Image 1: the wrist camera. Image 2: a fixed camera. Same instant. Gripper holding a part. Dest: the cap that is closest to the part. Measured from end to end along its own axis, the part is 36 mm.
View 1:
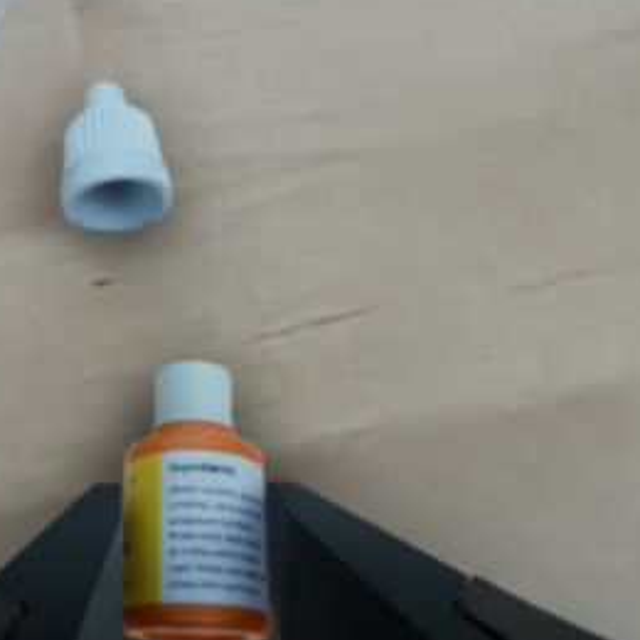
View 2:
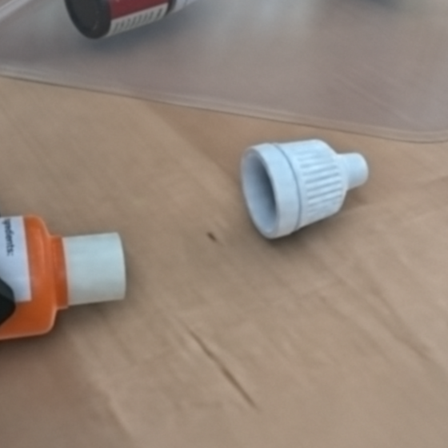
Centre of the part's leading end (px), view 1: (192, 377)
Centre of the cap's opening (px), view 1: (117, 206)
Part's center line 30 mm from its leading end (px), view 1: (194, 588)
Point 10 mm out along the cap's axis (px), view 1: (124, 263)
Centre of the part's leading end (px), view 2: (119, 265)
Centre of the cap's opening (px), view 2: (259, 193)
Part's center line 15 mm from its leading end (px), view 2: (24, 275)
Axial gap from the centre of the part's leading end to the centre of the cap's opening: 29 mm
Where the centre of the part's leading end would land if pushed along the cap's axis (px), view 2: (277, 223)
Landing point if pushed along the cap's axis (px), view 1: (167, 205)

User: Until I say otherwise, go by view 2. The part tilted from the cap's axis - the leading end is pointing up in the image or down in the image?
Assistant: Down

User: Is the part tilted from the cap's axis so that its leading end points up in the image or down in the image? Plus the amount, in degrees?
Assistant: Down, 9°

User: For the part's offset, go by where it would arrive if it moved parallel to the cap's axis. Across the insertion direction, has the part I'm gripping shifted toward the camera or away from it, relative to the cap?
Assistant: It has shifted toward the camera.

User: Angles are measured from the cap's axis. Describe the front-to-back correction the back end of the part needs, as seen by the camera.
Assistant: Leaning toward the camera

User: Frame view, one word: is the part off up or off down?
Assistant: down

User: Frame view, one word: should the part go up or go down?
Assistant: up
